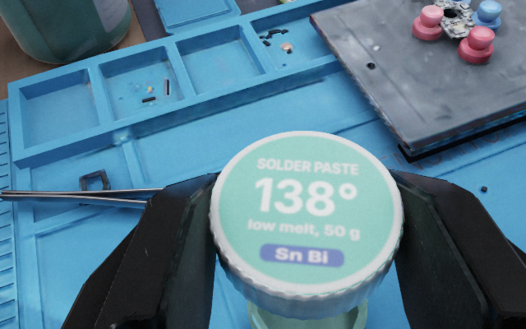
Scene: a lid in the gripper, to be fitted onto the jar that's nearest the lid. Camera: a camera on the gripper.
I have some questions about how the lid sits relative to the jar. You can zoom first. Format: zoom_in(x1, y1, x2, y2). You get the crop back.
zoom_in(140, 59, 410, 329)
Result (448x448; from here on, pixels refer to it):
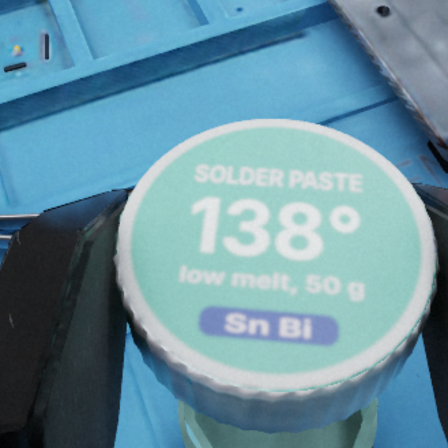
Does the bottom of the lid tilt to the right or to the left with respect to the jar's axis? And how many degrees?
0°
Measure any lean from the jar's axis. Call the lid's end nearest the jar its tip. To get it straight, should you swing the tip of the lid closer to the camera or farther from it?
farther
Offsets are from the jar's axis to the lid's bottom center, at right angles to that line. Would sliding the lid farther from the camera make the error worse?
Yes
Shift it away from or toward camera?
Toward
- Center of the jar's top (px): (278, 386)
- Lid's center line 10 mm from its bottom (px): (273, 246)
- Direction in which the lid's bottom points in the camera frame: [0.04, 0.61, 0.79]
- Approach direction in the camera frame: [0.05, 0.58, 0.81]
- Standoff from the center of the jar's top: 32.5 mm
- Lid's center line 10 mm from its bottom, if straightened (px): (273, 248)
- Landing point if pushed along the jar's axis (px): (265, 375)
